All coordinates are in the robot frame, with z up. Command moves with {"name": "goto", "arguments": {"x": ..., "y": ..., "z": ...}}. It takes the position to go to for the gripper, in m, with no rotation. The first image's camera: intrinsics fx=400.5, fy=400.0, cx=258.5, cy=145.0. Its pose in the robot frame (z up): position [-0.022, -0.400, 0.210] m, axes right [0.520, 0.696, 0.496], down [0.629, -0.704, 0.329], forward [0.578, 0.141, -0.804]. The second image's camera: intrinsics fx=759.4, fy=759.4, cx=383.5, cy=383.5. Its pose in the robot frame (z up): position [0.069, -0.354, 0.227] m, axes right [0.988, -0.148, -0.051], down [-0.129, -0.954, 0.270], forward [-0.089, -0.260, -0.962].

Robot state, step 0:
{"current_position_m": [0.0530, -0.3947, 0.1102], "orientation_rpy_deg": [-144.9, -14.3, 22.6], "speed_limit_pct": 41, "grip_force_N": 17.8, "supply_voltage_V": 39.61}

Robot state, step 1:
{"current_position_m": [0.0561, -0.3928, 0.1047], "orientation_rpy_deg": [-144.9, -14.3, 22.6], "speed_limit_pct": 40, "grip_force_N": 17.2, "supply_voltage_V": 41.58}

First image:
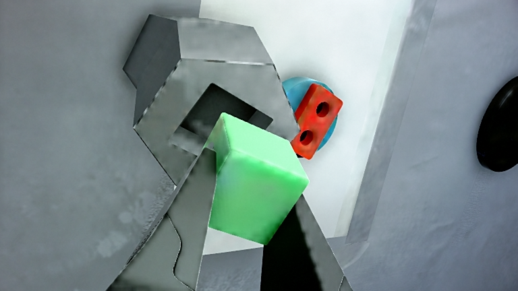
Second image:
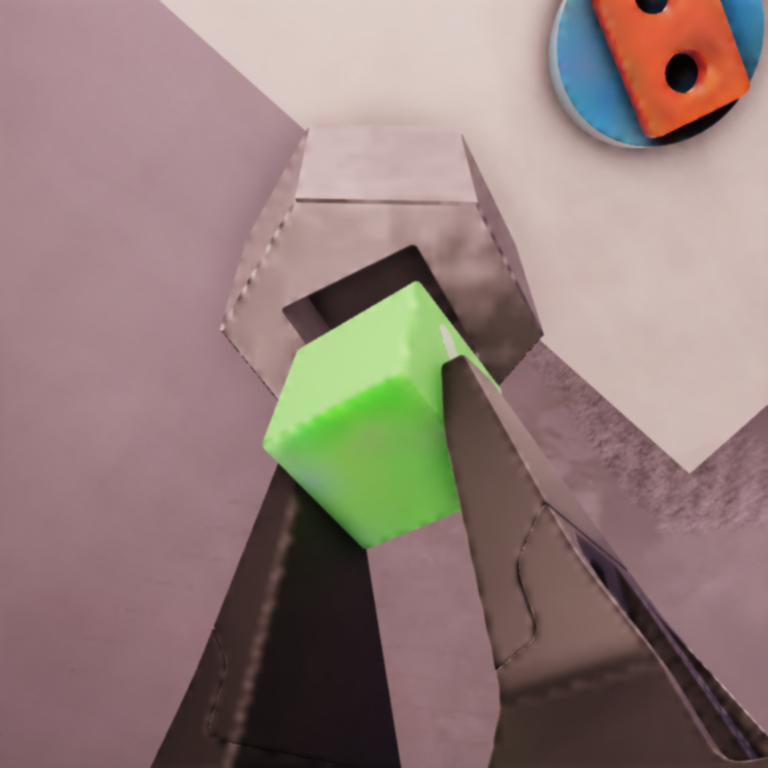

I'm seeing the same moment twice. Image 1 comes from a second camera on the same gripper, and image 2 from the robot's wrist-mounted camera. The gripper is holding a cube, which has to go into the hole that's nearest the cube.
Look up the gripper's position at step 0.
[0.0530, -0.3947, 0.1102]
